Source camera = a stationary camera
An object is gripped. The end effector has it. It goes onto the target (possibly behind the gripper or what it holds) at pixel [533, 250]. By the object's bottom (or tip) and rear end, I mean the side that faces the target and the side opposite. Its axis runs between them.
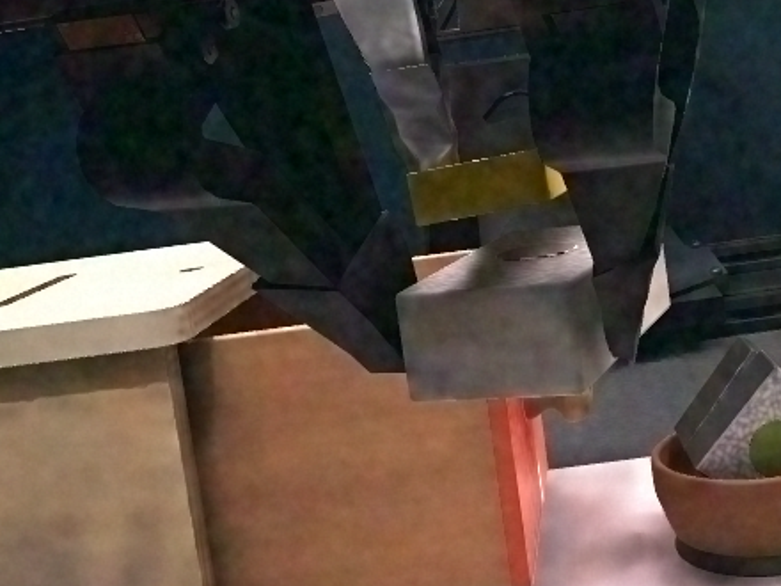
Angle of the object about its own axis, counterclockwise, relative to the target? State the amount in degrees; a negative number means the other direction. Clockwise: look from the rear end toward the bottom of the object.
13
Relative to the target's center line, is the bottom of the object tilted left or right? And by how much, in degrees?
right, 3 degrees
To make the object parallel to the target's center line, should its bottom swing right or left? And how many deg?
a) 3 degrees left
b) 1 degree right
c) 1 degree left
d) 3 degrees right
a
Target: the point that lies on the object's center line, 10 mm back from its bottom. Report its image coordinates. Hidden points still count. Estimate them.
(500, 156)
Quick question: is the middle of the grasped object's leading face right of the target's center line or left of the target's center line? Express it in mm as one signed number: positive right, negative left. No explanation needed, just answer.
-3.6
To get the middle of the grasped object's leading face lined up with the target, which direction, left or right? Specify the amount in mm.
right, 3.6 mm
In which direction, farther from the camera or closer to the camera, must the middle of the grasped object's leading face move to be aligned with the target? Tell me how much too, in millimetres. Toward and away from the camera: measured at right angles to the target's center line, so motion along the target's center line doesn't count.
Unclear from this view: somewhere between 6.0 mm closer and 5.0 mm farther. A closer look or another angle would help.
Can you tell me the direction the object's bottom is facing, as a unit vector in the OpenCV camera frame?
[0.19, 0.98, 0.00]
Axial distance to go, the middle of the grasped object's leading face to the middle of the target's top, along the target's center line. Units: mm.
10.3 mm
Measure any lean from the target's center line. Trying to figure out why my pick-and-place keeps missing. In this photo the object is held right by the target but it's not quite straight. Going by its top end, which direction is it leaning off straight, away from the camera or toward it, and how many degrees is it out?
Away from the camera, 5°
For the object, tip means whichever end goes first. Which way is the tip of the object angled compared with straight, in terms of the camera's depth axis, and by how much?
Toward the camera, 5°
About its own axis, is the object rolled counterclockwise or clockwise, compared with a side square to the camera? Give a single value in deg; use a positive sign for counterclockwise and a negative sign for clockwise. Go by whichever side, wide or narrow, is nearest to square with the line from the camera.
-8
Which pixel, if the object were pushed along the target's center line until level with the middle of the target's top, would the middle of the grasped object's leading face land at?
(516, 252)
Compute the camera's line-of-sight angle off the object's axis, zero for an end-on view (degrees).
88 degrees
